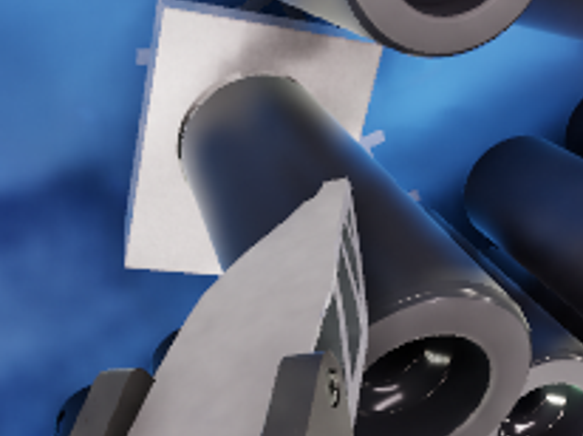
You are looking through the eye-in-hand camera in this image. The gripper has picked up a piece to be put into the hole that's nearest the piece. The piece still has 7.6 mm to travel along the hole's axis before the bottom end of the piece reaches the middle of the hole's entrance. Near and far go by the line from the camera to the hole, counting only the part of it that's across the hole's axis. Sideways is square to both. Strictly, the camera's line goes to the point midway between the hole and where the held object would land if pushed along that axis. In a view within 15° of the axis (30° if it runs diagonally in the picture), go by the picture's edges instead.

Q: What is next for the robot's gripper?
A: Swing the piece's tail end 9 degrees nearer to the camera, pivoting on its leading end. Move the piece 3 mm further from the camera. Then push it straight in.
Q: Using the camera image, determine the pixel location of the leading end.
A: (254, 144)
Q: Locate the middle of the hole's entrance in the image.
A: (254, 146)
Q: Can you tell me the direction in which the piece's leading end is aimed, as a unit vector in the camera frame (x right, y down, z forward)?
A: [-0.24, -0.43, 0.87]
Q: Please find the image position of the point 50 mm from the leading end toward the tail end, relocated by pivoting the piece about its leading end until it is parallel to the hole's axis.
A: (290, 203)
